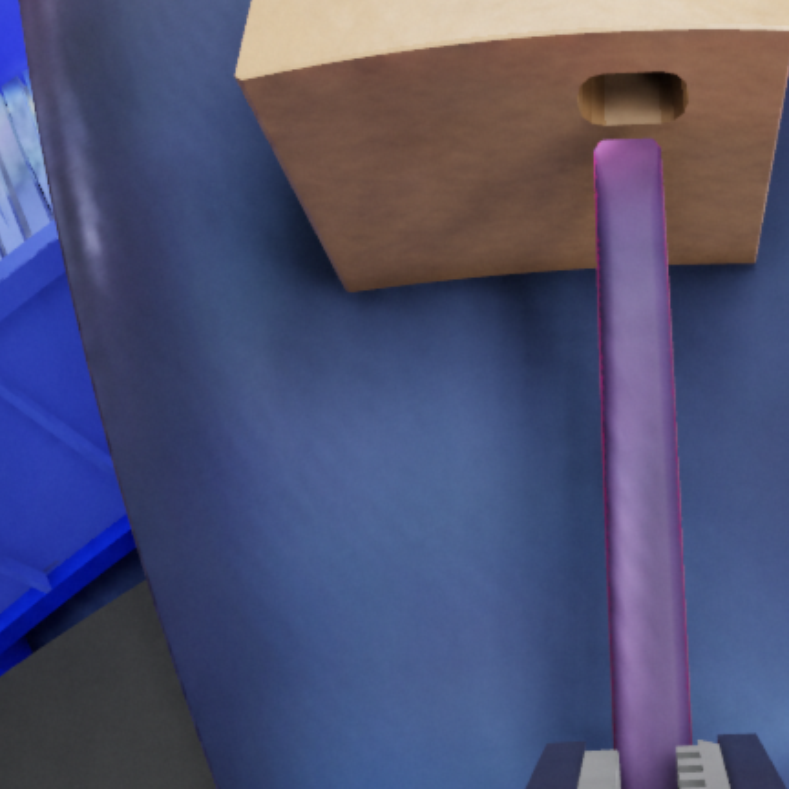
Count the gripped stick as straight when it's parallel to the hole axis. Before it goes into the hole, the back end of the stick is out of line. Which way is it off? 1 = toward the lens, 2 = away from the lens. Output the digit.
2
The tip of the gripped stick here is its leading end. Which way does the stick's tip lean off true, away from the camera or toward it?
Toward
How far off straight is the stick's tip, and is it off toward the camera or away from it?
1.8°, toward the camera
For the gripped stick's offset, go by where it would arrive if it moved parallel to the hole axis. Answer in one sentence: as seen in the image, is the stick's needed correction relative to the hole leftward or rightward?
Its needed correction is rightward.
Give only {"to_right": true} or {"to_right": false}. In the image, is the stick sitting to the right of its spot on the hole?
{"to_right": false}
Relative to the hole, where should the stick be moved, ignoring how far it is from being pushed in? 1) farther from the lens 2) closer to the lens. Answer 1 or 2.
2
